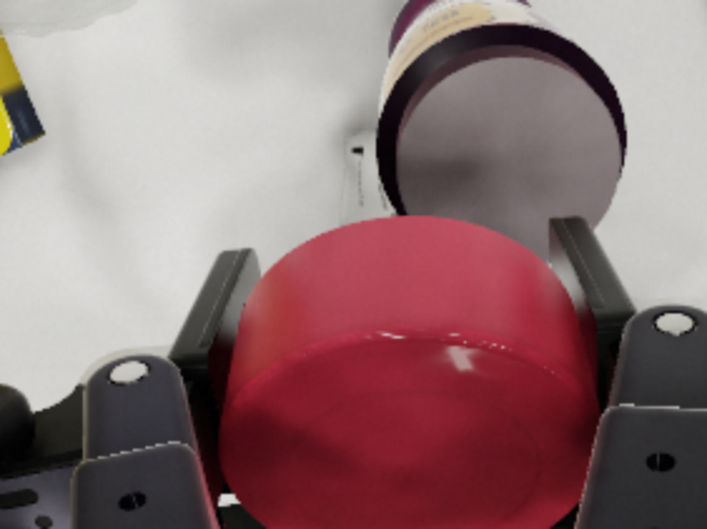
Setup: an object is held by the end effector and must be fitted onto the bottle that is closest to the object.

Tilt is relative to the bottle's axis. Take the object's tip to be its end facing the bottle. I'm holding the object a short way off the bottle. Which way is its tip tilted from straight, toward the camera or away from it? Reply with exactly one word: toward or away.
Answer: toward
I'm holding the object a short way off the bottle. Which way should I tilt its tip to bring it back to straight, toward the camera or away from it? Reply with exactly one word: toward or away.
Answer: away
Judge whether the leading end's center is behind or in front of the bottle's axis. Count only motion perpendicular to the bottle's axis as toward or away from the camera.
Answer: behind
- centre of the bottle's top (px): (510, 168)
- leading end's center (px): (408, 355)
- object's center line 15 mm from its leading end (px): (411, 434)
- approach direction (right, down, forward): [-0.01, -0.38, 0.92]
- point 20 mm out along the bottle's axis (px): (525, 211)
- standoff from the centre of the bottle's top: 41.0 mm
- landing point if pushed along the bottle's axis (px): (407, 236)
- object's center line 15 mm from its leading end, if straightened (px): (409, 418)
